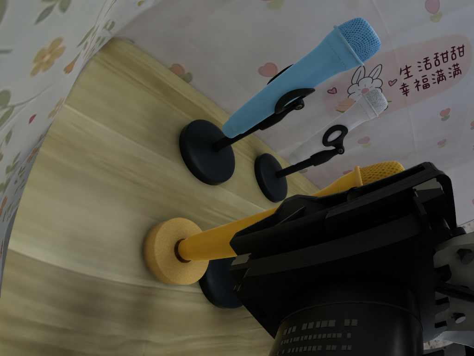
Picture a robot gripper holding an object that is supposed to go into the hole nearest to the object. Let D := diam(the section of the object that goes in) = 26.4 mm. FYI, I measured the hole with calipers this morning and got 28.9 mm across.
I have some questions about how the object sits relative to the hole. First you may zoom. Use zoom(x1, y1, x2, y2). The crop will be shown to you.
zoom(160, 210, 260, 310)
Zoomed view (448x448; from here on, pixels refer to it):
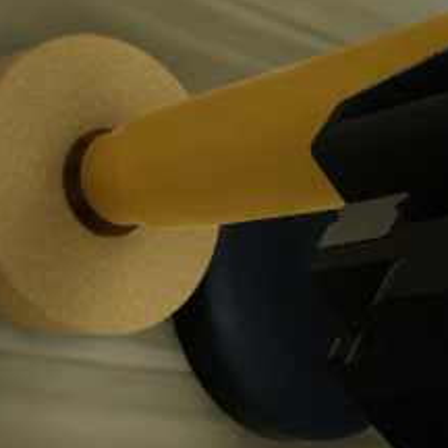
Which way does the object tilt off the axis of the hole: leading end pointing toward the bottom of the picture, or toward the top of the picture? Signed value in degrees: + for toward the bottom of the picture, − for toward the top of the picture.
1
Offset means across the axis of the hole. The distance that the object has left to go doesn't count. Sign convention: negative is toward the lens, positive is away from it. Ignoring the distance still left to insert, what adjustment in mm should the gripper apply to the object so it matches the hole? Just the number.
-1.6
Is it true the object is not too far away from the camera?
No
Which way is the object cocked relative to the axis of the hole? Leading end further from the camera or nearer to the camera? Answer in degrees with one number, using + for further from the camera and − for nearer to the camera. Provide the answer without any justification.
0
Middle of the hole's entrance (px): [108, 182]
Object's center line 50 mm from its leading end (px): [251, 150]
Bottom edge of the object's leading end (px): [127, 224]
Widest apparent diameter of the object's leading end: 94 px
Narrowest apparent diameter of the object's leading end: 73 px
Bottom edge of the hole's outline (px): [119, 236]
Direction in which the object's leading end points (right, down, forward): [-0.75, 0.34, 0.57]
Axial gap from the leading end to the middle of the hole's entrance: 1.9 mm
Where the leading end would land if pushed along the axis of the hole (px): [113, 179]
